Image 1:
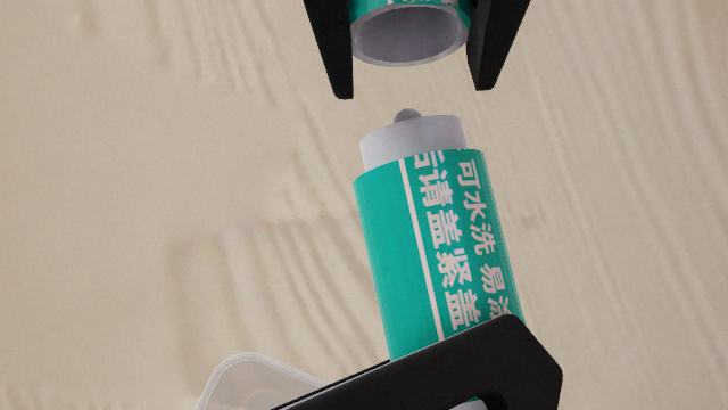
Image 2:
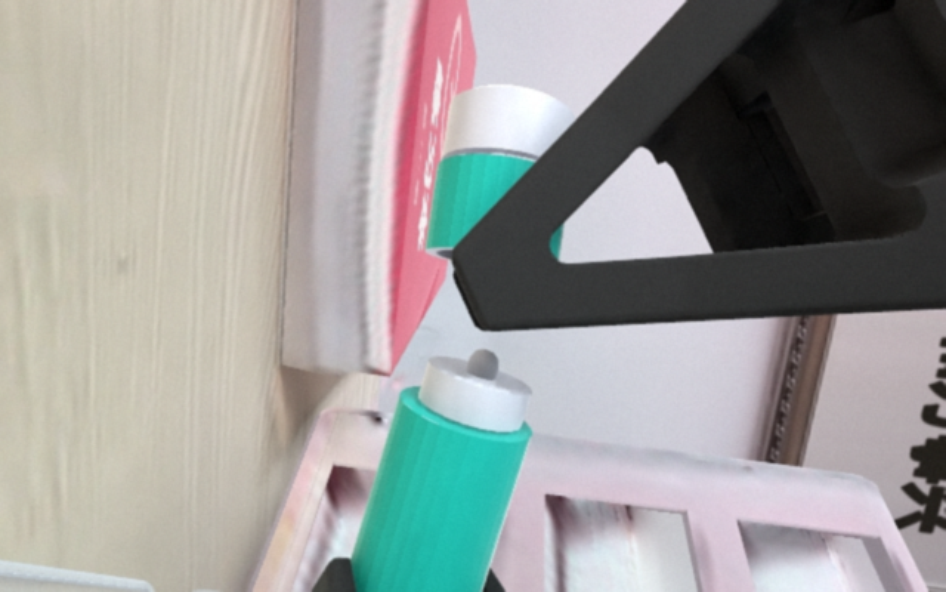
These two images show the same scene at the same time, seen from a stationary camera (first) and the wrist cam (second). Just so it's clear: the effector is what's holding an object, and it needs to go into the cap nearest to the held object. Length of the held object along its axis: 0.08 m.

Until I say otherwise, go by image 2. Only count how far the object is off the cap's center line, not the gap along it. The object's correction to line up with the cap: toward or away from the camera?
Away
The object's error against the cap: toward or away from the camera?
Toward
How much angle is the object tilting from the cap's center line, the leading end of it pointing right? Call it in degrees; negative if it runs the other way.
9
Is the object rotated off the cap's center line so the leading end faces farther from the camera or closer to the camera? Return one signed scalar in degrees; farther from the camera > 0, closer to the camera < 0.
-7
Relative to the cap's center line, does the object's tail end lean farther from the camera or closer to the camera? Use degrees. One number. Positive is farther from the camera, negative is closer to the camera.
7
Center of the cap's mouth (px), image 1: (408, 35)
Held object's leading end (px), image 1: (405, 109)
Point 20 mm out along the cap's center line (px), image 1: (418, 128)
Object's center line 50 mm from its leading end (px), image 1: (465, 371)
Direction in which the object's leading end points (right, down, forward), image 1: [-0.21, -0.96, 0.19]
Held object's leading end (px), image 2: (487, 349)
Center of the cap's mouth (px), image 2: (491, 260)
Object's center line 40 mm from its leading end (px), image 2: (425, 551)
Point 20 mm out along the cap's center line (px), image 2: (476, 366)
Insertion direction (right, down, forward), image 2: [0.14, -0.99, 0.06]
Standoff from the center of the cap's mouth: 16.6 mm
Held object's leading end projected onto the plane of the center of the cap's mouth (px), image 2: (500, 259)
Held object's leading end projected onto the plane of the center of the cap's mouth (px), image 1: (397, 32)
